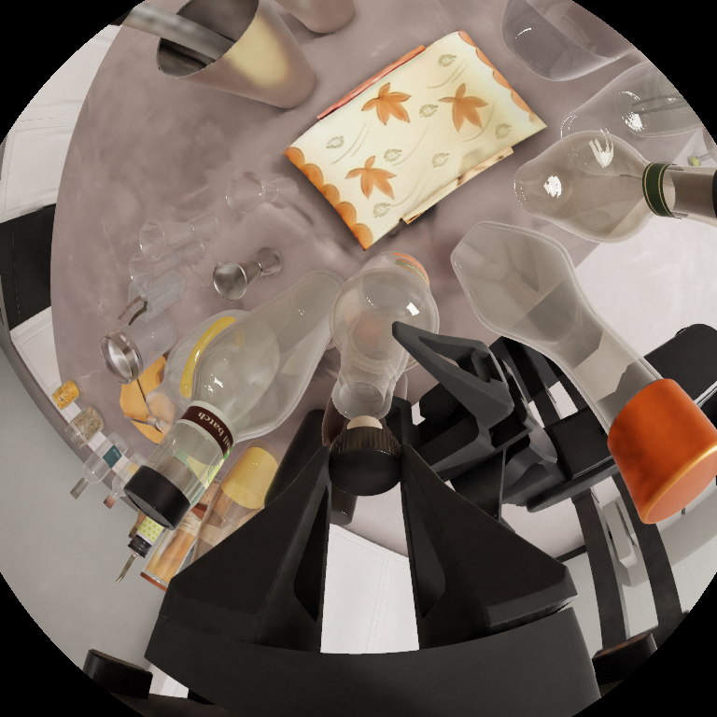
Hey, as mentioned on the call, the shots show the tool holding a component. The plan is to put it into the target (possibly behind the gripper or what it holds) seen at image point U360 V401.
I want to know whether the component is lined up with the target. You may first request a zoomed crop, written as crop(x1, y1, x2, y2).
crop(260, 330, 430, 500)
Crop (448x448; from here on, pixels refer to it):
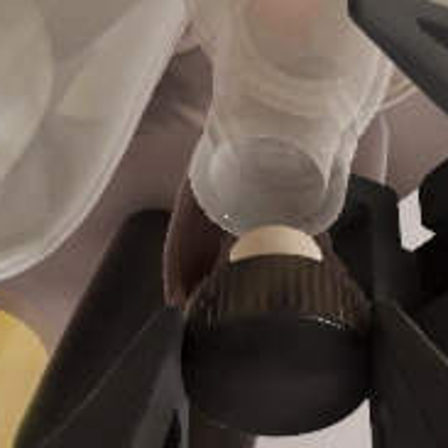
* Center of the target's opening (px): (265, 187)

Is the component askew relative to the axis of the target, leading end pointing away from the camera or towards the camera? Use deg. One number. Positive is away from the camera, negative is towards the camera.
6

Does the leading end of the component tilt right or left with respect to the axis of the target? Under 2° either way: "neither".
Left

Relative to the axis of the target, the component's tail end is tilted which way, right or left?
Right
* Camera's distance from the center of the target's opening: 14.2 cm
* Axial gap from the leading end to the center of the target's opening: 19 mm
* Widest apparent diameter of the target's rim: 121 px
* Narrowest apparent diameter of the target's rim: 93 px

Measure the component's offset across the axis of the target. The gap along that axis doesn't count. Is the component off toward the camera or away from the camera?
toward the camera

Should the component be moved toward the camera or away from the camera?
away from the camera
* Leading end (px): (275, 258)
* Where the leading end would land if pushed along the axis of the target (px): (292, 187)
